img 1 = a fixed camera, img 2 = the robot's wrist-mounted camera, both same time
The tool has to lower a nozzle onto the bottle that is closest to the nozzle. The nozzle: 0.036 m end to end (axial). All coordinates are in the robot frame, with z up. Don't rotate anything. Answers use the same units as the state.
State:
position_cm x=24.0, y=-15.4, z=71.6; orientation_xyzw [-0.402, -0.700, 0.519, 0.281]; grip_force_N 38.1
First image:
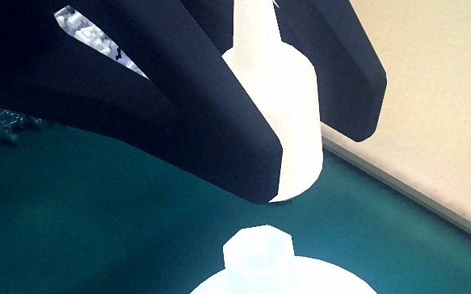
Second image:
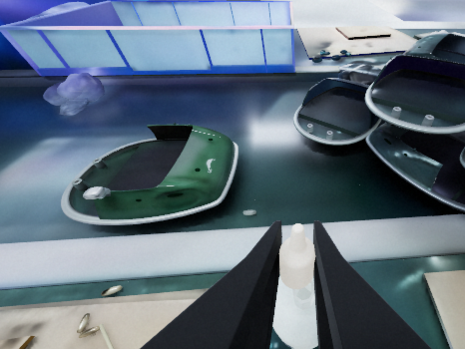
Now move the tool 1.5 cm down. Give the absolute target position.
x=24.0, y=-15.4, z=70.1
